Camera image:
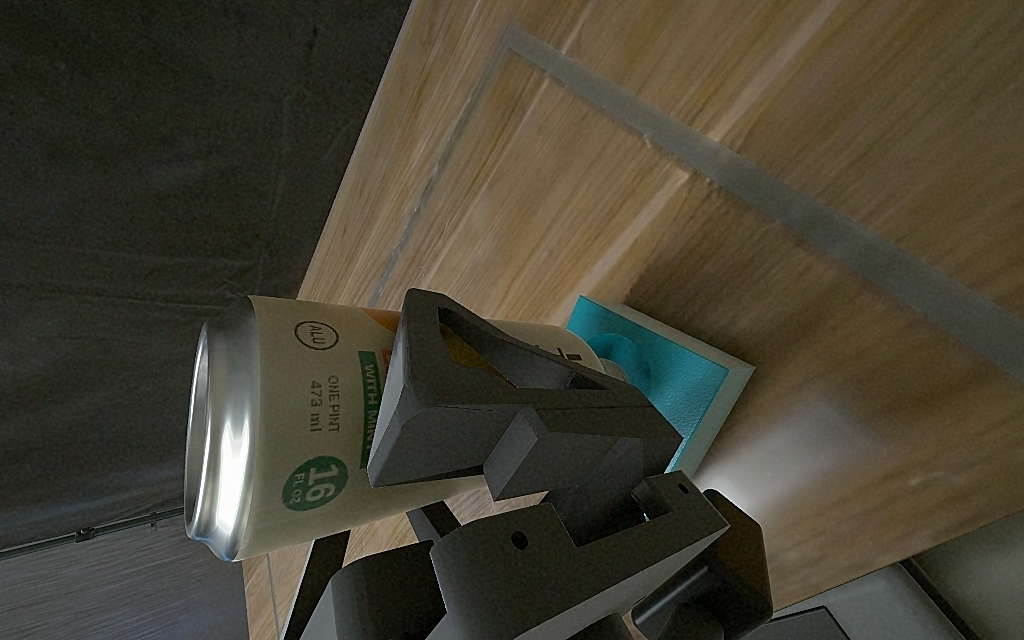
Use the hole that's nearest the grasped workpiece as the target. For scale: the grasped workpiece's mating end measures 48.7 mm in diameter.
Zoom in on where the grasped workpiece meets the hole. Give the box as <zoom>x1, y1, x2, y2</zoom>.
<zoom>290, 140, 720, 570</zoom>
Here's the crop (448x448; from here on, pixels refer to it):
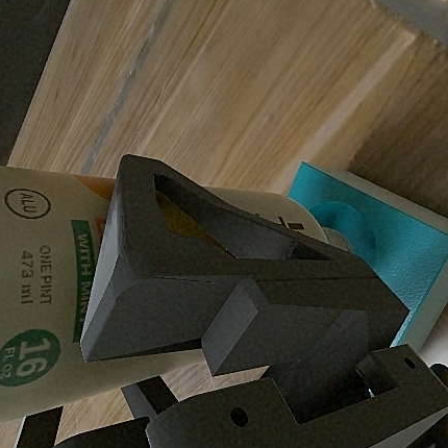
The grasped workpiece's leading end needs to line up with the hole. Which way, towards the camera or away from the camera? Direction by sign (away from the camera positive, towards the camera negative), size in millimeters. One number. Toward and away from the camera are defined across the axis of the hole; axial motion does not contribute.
-2.3
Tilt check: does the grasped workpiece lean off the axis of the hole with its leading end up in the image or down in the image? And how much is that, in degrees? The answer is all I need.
Down, 1 deg
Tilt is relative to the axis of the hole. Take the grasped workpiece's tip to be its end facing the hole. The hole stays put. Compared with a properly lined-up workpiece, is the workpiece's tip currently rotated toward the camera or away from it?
The tip is rotated 3° toward the camera.
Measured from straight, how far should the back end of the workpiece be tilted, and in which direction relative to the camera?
3°, toward the camera
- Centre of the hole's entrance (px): (331, 247)
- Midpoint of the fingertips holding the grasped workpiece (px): (108, 234)
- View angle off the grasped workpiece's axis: 33 deg
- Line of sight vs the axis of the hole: 29 deg
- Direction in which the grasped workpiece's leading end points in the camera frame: [0.73, 0.08, 0.68]
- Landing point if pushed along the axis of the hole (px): (329, 258)
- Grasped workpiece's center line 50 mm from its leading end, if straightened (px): (273, 265)
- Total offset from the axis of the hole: 6.4 mm
